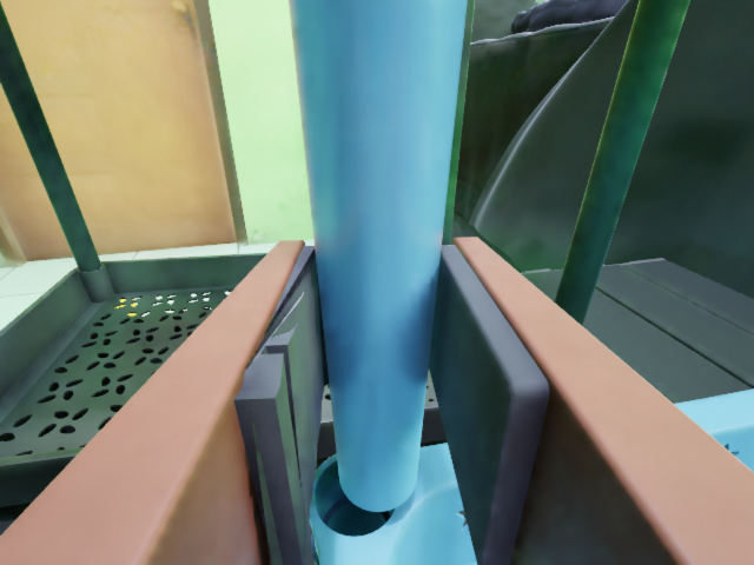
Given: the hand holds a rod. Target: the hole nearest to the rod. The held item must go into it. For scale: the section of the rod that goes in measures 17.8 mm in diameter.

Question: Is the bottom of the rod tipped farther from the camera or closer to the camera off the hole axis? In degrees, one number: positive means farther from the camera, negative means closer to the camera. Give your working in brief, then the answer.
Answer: If it were straight, the rod would be seen about 34° from end-on
It's seen about 34° from end-on
Its top leans 34 - 34 = 0°
=> 0

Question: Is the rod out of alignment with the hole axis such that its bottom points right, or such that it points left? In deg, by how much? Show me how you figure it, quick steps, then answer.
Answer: Bottom at (377, 475)
50 mm back along its center line: (377, 283)
If it were straight, that would be at (383, 284)
The difference has a component of 5.1 px left
At about 6.1 px/mm, that's 5.1 / 6.1 = 0.8 mm
Its top leans asin(0.8 / 50) = 1° that way, so its bottom points right
=> 1° right

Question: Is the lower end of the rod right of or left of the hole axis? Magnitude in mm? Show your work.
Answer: Bottom at (377, 475), hole at (356, 491)
Gap along the axis ≈ 5.7 mm
Pushed straight in, it lands at (377, 490)
Its miss has a component of 21.4 px right
Scale that way ≈ 4.24 px/mm
Offset = 21.4 / 4.24 = 5.0 mm
=> 5.0 mm right

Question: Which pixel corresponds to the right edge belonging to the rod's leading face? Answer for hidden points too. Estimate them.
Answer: (416, 474)

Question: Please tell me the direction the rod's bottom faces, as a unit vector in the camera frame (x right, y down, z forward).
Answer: [0.00, 0.88, 0.48]

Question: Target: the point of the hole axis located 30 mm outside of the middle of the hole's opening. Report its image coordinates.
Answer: (354, 398)
